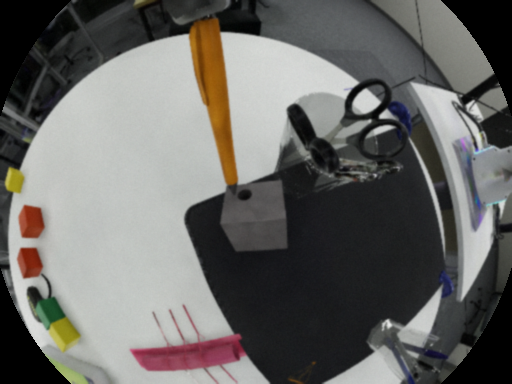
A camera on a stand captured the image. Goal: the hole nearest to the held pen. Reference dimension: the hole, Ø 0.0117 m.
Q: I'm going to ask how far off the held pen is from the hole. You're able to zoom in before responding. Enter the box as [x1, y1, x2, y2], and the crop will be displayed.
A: [190, 130, 290, 230]
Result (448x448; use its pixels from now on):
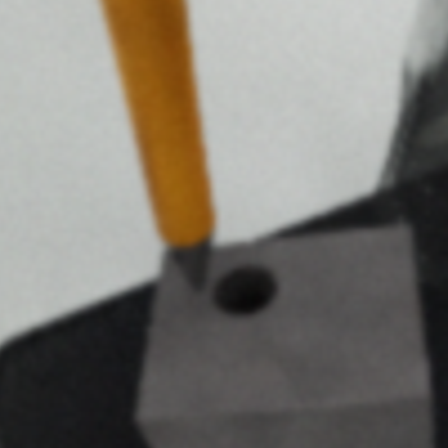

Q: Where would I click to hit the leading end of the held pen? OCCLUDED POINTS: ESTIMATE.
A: (198, 286)

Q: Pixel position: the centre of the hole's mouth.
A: (245, 290)

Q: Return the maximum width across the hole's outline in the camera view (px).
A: 66

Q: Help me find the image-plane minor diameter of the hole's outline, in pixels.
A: 47

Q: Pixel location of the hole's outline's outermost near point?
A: (253, 313)

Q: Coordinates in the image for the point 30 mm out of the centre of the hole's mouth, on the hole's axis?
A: (206, 157)

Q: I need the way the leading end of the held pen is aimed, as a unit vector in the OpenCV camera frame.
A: [0.02, 0.58, 0.82]

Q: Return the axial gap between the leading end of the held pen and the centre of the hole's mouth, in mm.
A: 0.4

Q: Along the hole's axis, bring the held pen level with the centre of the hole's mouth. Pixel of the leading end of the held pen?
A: (198, 287)

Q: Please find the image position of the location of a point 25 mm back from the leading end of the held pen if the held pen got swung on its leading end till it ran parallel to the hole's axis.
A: (161, 180)

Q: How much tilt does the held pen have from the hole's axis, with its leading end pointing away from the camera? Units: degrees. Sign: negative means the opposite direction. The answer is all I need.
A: 10.3

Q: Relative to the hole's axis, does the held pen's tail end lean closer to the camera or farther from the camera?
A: closer

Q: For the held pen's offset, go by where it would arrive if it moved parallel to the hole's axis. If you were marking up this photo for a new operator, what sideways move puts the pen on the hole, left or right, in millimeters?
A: Right, 7.7 mm

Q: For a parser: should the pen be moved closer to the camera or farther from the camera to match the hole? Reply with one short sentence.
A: It should be moved closer to the camera.
